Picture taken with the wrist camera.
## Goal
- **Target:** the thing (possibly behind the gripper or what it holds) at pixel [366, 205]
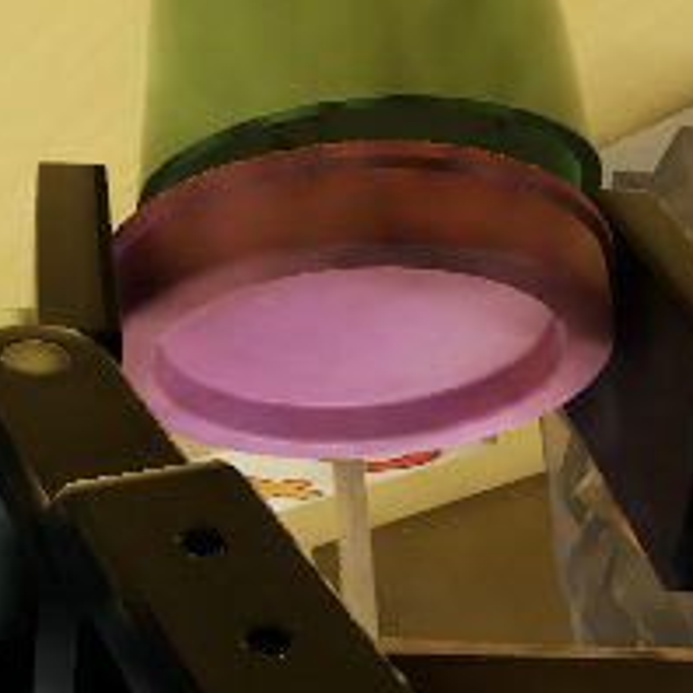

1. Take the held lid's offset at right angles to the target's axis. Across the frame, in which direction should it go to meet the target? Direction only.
right
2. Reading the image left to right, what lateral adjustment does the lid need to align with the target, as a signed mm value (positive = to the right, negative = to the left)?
+2.2 mm
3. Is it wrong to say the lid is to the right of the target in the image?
Yes
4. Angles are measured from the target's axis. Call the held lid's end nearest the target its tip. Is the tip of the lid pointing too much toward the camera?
No
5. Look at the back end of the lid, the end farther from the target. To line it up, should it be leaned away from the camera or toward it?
Away
